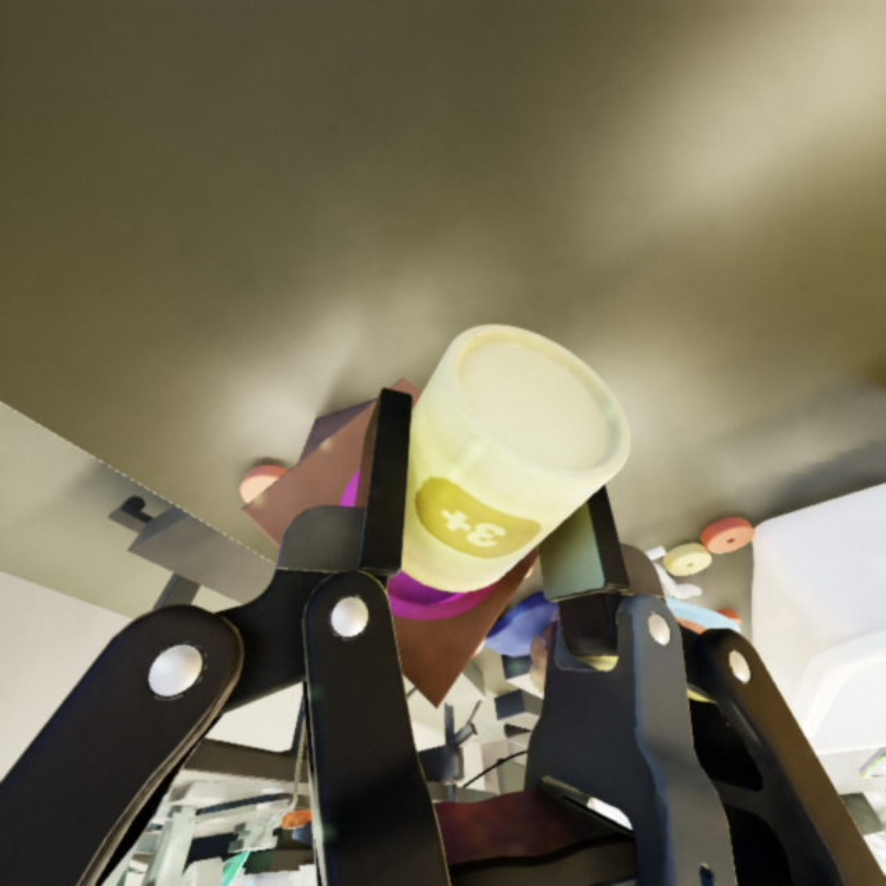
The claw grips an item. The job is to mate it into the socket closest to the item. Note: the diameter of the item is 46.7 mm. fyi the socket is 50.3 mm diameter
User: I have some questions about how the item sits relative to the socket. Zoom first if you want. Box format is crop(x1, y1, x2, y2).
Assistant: crop(270, 280, 650, 660)
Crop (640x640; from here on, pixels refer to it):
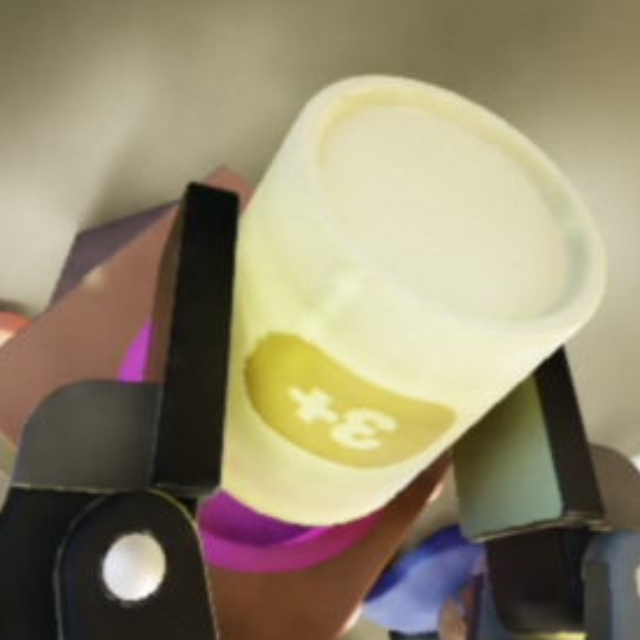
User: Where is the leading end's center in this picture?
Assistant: (303, 381)
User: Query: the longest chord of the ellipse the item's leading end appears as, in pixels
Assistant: 277
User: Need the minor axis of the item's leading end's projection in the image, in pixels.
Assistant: 232
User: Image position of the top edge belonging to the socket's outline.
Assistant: (268, 288)
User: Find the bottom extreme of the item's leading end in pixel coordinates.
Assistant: (315, 525)
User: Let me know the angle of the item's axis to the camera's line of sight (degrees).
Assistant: 34
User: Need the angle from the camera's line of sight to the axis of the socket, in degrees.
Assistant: 15
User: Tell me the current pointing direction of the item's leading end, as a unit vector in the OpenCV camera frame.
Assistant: [-0.33, 0.57, 0.75]
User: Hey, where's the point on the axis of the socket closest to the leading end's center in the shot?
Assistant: (280, 382)
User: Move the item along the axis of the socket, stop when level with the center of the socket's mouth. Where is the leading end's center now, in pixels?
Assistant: (286, 404)
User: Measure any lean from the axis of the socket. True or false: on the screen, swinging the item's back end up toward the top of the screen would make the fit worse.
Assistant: True
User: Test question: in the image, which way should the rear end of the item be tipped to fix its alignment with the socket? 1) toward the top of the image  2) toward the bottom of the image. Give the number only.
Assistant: 2
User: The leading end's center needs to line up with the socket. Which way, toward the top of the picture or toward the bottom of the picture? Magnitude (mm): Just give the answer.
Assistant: 0.3 mm down
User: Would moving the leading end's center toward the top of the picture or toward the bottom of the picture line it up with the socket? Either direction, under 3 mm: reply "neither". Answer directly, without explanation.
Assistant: neither
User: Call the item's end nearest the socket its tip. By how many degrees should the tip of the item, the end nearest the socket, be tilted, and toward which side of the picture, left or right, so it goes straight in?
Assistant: 10° to the right
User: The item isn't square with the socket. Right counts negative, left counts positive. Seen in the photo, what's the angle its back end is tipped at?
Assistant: -10°
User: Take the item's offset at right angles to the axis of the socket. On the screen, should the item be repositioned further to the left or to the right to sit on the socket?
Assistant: It should be repositioned further to the left.
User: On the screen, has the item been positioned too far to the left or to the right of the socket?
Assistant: It has been positioned too far to the right.
